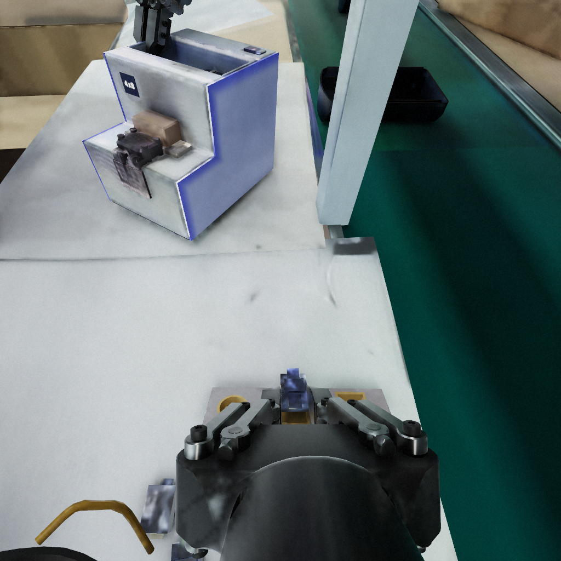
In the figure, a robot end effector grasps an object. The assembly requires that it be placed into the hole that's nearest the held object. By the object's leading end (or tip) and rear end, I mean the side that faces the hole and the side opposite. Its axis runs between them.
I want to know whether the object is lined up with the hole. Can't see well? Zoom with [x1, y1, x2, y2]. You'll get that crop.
[250, 350, 350, 450]
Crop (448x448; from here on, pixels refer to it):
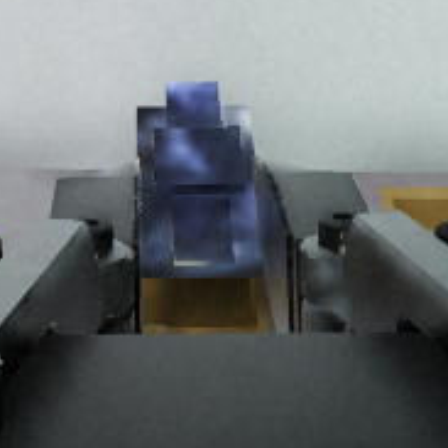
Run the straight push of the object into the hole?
Not yet. Swing the object's rear end 6° away from the viewer, pivoting on its leading end. Move the object 2 mm away from the viewer. Then slide it straight in.
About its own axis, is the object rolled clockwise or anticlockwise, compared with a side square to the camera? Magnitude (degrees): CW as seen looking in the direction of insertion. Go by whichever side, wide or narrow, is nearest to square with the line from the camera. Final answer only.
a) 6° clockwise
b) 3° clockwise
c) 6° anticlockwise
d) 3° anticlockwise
c
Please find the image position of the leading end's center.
[195, 206]
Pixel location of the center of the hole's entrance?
[193, 258]
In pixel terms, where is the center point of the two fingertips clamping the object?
[194, 171]
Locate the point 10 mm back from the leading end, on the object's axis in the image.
[197, 165]
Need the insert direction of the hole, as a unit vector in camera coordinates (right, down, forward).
[-0.01, 0.90, 0.44]
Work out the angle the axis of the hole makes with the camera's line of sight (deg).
41
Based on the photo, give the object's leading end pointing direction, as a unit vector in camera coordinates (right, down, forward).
[-0.01, 0.85, 0.53]
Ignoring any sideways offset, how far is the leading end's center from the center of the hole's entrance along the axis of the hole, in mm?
14 mm
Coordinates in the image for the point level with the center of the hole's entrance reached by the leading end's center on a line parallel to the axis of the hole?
[193, 269]
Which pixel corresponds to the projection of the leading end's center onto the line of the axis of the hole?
[195, 195]
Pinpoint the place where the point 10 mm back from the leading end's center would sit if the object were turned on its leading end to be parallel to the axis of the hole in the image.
[197, 160]
